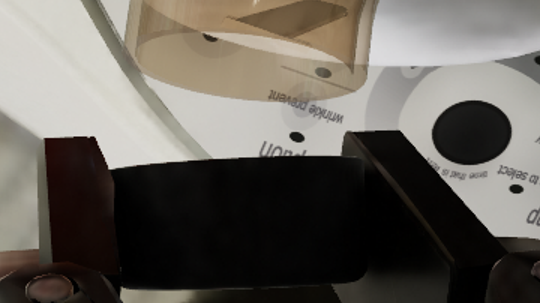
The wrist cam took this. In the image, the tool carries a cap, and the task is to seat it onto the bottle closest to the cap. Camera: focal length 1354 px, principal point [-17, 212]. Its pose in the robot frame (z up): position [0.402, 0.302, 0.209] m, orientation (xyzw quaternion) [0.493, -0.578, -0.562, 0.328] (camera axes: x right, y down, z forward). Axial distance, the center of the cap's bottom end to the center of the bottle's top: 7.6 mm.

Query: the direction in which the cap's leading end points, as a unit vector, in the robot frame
[0.19, 0.16, -0.97]
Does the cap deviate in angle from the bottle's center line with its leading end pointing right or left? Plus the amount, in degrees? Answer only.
Left, 11°
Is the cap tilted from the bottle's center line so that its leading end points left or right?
Left
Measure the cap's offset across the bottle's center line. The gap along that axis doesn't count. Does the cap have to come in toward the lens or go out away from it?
in
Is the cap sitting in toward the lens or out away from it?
out
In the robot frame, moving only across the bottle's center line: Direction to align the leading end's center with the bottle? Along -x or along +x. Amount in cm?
+x, 1.4 cm
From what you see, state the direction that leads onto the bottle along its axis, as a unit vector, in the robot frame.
[0.00, 0.00, -1.00]
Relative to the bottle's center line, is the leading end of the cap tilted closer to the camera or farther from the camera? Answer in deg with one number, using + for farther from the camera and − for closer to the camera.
-9
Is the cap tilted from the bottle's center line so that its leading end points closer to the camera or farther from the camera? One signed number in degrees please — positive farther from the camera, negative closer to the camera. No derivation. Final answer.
-9
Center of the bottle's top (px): [242, 68]
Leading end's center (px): [231, 165]
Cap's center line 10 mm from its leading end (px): [235, 250]
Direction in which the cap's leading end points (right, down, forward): [-0.04, -1.00, 0.03]
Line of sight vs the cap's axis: 87°
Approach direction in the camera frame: [0.18, -0.97, 0.15]
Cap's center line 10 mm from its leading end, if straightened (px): [218, 248]
